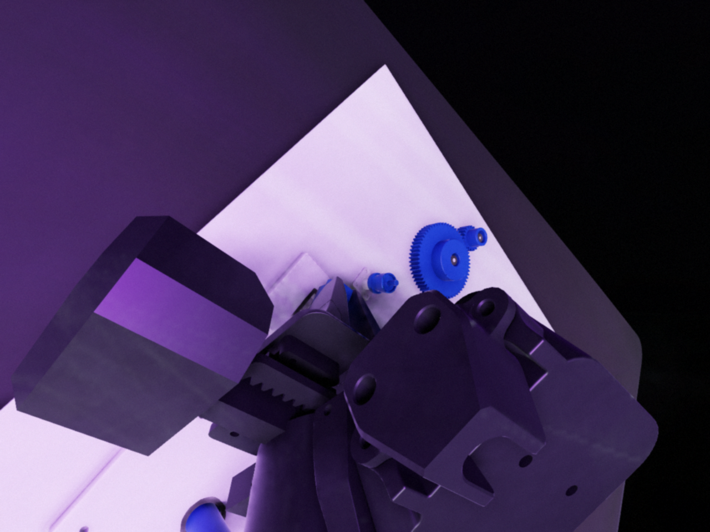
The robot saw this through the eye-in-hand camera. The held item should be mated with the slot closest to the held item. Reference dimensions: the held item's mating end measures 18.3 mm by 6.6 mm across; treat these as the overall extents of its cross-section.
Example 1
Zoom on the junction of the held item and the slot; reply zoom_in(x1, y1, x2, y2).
zoom_in(250, 240, 350, 340)
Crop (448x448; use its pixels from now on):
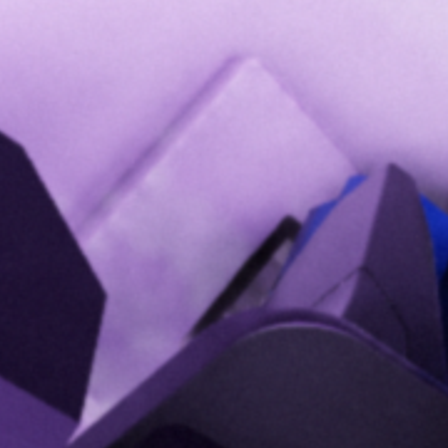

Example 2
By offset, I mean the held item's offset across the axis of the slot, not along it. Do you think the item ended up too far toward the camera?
Yes

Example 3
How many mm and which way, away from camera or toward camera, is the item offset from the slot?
2.6 mm toward the camera.

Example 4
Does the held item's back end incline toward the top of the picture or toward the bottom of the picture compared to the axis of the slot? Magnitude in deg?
11° up

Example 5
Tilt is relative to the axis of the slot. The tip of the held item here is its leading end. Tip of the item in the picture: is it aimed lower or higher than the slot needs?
lower

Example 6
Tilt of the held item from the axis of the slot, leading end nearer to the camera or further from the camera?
Nearer

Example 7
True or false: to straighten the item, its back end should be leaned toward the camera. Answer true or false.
true

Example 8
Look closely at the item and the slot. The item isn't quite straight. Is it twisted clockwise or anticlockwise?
anticlockwise

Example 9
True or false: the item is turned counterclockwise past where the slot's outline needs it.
True
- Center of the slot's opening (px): (264, 305)
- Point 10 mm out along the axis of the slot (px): (300, 308)
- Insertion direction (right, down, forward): [-0.57, 0.06, 0.82]
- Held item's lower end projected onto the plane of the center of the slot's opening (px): (249, 276)
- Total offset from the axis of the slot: 4.7 mm
